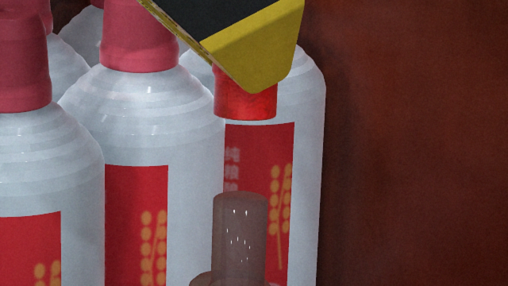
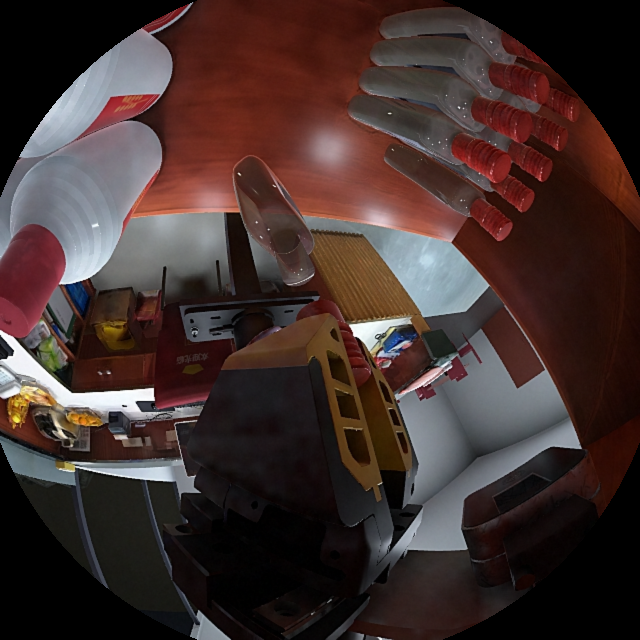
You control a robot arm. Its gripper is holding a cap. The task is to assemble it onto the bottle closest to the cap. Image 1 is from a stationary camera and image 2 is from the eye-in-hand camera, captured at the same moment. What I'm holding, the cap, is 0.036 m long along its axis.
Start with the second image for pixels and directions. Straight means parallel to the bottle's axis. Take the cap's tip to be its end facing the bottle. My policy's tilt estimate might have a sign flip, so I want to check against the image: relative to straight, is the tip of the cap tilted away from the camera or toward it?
The tip is tilted away from the camera.
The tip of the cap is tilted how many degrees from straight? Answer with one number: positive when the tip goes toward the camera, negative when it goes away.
-8.1°
